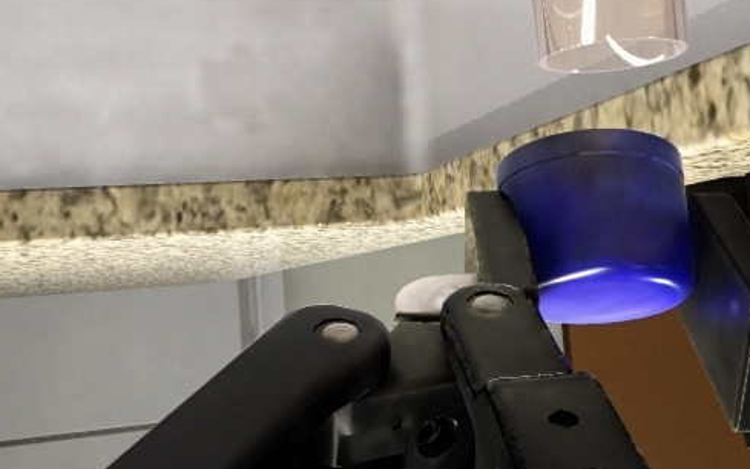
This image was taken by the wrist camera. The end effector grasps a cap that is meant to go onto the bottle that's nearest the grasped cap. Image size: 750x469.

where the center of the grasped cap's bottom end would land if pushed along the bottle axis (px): (577, 61)
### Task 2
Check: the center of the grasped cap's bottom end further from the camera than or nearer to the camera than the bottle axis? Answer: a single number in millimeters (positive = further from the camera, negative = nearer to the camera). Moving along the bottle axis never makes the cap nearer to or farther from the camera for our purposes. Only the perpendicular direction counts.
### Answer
0.7
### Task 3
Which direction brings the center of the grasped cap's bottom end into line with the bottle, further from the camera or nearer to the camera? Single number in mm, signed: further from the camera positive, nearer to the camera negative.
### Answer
-0.7
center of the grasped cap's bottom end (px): (587, 167)
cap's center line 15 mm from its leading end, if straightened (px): (596, 257)
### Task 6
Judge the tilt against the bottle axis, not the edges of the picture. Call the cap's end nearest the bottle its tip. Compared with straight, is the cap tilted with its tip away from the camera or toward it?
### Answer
It's tilted with its tip away from the camera.
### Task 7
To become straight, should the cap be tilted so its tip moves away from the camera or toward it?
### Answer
It should be tilted so its tip moves toward the camera.
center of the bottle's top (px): (612, 56)
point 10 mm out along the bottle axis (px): (618, 115)
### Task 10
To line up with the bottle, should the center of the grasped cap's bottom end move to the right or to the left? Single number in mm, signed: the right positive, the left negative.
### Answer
5.9
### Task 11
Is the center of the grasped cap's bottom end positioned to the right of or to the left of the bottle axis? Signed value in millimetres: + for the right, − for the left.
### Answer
-5.9
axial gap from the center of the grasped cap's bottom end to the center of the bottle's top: 18.1 mm
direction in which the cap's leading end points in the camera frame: [-0.02, -0.92, 0.39]
